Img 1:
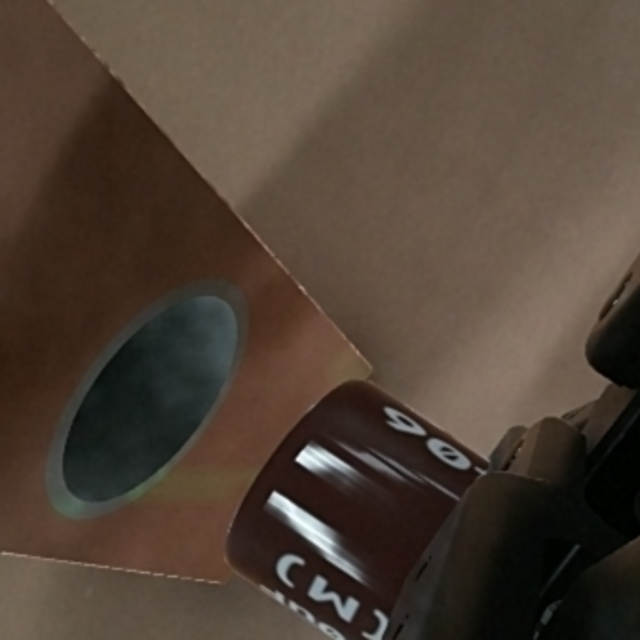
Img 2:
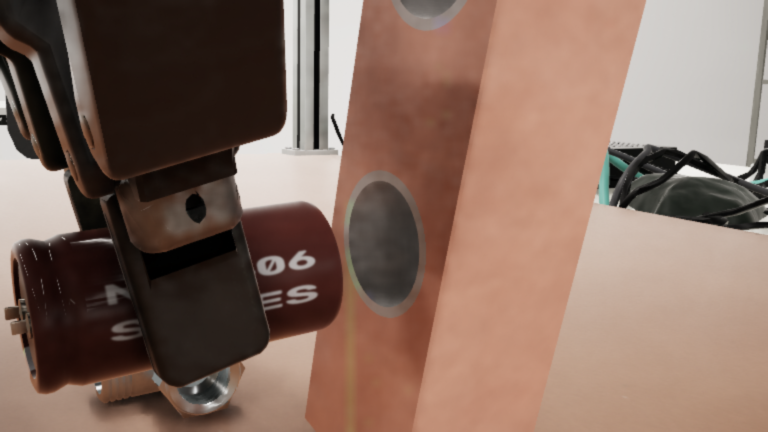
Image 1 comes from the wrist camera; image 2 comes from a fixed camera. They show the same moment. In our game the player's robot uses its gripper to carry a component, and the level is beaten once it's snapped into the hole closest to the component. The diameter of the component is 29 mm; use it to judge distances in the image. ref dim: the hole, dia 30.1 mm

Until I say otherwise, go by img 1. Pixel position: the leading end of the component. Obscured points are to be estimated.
(294, 468)

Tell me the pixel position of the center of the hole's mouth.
(156, 400)

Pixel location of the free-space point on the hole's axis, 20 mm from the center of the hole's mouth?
(287, 484)

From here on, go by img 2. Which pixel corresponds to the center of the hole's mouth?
(381, 244)

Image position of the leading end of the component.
(314, 264)

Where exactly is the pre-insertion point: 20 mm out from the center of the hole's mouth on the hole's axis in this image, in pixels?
(307, 251)

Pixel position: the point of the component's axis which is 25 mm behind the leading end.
(206, 284)

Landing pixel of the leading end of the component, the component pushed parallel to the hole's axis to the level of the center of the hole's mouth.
(385, 256)

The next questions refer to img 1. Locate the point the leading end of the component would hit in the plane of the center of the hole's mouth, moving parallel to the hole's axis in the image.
(173, 390)

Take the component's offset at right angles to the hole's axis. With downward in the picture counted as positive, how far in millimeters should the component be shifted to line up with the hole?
+2.2 mm

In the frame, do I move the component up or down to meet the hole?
down

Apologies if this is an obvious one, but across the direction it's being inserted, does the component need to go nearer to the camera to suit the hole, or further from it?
nearer

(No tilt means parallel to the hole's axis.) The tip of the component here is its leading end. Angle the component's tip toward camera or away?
away

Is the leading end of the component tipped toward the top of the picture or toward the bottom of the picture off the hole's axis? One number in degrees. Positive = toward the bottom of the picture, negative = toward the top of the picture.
-1
